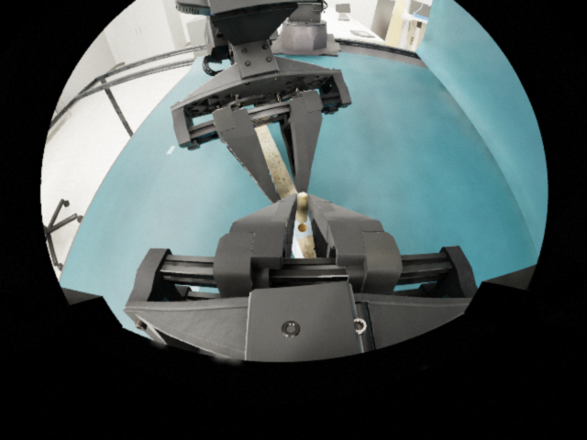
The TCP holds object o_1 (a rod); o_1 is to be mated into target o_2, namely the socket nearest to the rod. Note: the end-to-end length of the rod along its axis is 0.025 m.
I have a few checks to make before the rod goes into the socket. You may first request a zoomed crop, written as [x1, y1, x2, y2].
[260, 180, 360, 280]
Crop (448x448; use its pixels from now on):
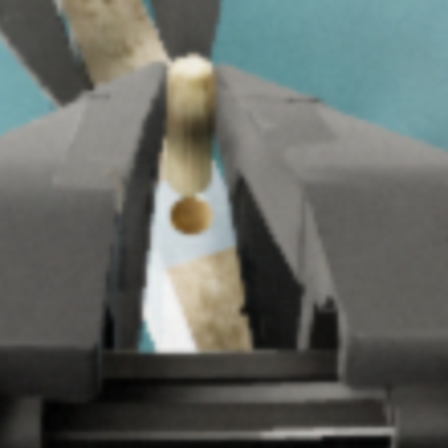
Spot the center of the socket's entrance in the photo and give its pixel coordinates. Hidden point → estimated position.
(191, 215)
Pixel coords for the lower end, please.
(188, 185)
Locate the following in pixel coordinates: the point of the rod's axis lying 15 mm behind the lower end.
(190, 116)
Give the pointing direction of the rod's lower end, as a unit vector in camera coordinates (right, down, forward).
[0.00, 0.76, 0.65]
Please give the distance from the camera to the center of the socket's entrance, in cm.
18.8 cm
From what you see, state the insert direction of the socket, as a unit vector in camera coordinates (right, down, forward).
[0.02, 0.51, 0.86]
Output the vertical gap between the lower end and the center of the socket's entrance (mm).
10 mm
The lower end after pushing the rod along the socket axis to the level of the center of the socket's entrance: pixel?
(188, 212)
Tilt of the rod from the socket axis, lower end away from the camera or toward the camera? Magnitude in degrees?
toward, 18°
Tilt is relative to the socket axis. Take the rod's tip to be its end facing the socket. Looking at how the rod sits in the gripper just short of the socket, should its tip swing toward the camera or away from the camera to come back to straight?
Its tip should swing 18° away from the camera.
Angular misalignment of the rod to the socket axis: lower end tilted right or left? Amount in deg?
0°
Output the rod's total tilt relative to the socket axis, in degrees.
18°
